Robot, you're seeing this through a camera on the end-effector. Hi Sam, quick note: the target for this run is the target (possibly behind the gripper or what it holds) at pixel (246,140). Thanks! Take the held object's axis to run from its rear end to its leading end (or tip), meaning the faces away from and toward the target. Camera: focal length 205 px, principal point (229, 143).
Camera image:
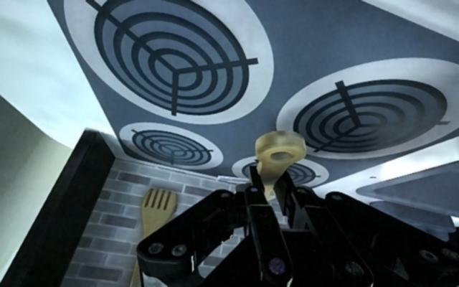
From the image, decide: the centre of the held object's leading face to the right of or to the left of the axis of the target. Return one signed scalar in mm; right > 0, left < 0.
21

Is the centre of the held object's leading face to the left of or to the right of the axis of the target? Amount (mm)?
right, 21 mm
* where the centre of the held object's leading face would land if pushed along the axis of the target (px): (267, 147)
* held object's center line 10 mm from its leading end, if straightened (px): (264, 187)
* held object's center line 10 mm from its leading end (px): (266, 187)
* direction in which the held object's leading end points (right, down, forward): [0.02, -0.88, 0.47]

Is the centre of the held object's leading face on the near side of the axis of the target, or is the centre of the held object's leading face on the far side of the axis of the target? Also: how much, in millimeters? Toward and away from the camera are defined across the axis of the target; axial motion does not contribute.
far side, 11 mm

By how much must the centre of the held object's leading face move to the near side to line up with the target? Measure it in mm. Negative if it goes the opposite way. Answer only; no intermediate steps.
11

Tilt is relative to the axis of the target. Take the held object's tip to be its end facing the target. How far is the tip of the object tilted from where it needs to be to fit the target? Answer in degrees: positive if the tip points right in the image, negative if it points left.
-7°

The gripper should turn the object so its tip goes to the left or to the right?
So the tip goes to the right.
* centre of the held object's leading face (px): (265, 177)
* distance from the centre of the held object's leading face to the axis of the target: 23 mm
